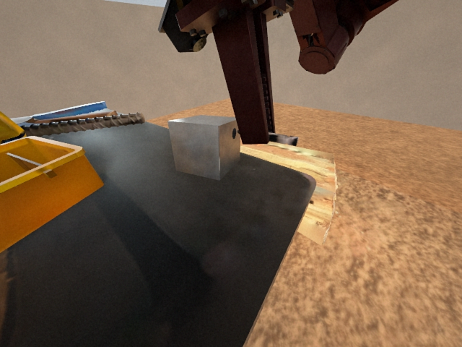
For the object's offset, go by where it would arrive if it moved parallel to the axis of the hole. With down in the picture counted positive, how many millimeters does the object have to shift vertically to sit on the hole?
2 mm

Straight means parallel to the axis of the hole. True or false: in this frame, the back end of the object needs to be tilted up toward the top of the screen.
True

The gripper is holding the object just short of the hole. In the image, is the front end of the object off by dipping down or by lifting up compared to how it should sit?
up

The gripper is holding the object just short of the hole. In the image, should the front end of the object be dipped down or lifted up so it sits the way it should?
down

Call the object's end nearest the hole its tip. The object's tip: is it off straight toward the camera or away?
Away, by 7°.
